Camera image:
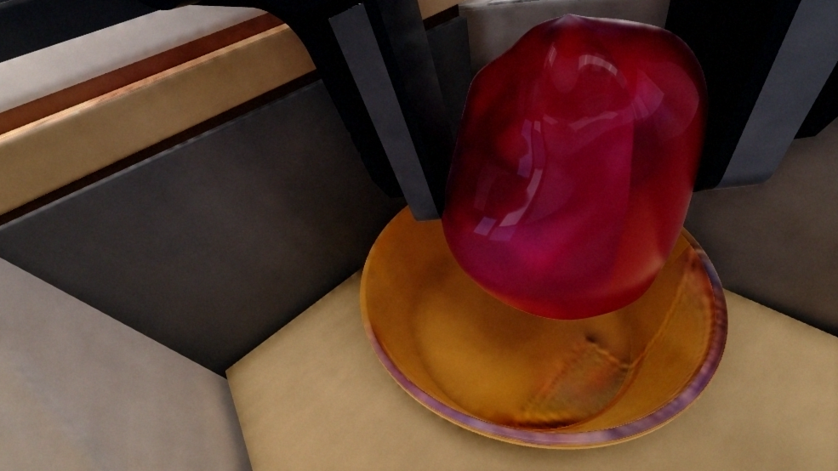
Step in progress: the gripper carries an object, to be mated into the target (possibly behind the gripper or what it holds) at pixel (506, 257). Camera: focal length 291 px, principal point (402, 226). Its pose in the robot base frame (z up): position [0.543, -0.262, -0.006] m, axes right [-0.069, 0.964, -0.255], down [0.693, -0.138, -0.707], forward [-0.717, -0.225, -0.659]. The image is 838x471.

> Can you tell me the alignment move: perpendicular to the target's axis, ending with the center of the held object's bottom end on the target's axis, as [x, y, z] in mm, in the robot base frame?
[-3.5, -7.3, 0.0]
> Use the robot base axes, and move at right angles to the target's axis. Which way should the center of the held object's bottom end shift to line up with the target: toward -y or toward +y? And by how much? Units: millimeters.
-y, 7.3 mm
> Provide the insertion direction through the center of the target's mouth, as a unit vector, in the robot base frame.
[0.00, 0.00, -1.00]
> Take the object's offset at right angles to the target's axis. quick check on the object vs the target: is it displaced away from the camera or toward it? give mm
toward the camera, 1.7 mm
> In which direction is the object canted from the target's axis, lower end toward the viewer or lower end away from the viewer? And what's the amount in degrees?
toward, 4 deg
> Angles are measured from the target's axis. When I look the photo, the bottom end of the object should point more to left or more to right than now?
right
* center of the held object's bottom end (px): (541, 238)
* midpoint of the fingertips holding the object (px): (547, 153)
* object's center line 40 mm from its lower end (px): (574, 33)
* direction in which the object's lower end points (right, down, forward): [0.19, 0.75, 0.63]
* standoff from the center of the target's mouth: 9.9 mm
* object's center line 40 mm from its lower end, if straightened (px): (559, 41)
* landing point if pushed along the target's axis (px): (539, 264)
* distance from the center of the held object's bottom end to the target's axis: 8.0 mm
